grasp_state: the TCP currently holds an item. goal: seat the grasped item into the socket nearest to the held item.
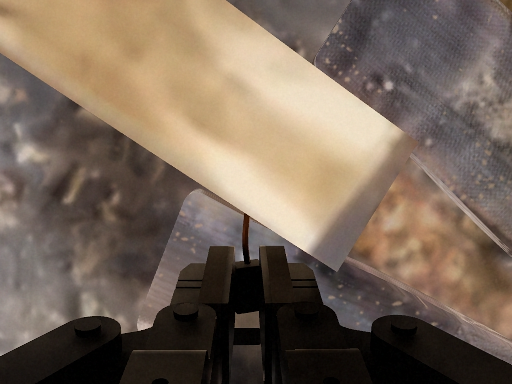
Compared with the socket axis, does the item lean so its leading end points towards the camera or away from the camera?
Towards
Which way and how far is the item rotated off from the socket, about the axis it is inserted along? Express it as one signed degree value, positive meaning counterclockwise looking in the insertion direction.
+19°
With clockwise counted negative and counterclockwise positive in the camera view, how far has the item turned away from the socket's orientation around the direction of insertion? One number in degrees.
+19°
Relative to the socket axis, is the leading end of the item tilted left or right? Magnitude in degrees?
Left, 1°
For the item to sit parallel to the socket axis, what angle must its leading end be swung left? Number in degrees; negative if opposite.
-1
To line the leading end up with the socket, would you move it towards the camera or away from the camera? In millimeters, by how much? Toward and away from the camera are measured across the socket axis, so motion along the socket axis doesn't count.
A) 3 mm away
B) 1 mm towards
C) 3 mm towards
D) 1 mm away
C
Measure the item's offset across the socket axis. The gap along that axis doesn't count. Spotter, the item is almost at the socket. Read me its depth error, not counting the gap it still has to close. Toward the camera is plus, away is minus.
-3 mm
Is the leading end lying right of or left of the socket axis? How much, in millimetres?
Right, 2 mm
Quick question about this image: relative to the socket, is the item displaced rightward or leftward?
It's displaced rightward.
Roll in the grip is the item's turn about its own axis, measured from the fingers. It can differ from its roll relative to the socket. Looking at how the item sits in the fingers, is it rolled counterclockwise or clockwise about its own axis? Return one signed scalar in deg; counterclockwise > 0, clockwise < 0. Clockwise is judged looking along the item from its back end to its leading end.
18
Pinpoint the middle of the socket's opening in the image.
x=240, y=336
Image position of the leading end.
x=247, y=308
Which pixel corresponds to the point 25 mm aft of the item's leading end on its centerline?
x=247, y=225
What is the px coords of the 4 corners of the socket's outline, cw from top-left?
x=222, y=328, x=260, y=327, x=260, y=345, x=220, y=345
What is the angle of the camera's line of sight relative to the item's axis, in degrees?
62°
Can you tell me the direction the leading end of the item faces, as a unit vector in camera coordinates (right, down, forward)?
[0.00, 0.96, 0.28]
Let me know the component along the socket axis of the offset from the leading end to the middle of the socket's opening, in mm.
7 mm
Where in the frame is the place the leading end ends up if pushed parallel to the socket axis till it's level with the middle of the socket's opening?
x=248, y=329
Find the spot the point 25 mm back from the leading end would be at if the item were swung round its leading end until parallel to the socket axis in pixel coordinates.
x=246, y=228
